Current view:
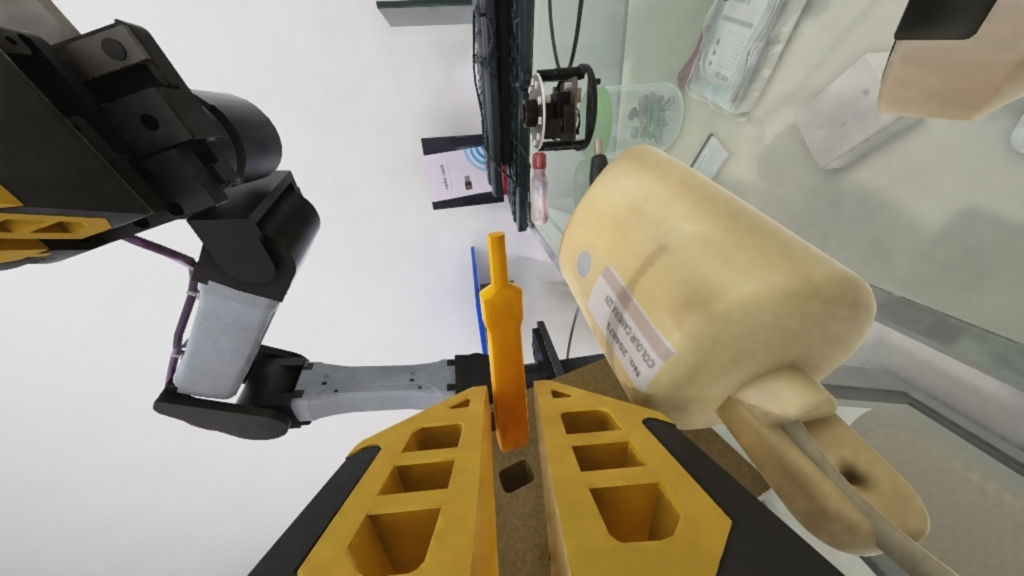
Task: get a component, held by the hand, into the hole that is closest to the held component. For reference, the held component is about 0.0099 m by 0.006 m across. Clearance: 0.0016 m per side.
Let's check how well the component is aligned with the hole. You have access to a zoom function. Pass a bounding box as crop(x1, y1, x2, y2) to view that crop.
crop(400, 330, 630, 560)
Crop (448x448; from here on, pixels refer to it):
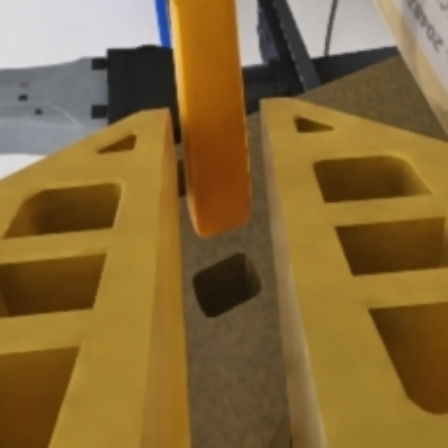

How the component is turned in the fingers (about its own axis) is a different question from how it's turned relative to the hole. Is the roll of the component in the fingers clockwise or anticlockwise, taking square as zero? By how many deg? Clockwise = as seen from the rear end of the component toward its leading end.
anticlockwise, 14°

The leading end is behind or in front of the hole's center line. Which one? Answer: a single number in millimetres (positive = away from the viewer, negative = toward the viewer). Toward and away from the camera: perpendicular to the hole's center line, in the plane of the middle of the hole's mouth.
-6.4

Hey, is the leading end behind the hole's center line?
no

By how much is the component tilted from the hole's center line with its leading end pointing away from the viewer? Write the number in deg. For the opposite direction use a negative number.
-3

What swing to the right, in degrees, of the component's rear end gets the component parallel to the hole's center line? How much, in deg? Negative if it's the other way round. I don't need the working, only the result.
0

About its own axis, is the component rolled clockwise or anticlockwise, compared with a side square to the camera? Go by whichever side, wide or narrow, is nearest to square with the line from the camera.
anticlockwise
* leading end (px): [221, 217]
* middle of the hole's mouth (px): [226, 284]
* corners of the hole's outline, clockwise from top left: [188, 276], [245, 249], [266, 291], [205, 322]
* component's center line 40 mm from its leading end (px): [204, 26]
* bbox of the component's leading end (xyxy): [191, 197, 250, 239]
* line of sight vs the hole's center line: 26°
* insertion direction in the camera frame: [0.05, 0.84, 0.55]
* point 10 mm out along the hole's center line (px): [224, 257]
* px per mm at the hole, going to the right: 5.0
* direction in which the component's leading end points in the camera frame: [0.06, 0.86, 0.50]
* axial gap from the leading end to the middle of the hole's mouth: 34.5 mm
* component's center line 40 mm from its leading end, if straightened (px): [205, 38]
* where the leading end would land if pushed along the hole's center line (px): [229, 318]
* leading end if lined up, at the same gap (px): [217, 182]
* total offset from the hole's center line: 6.4 mm
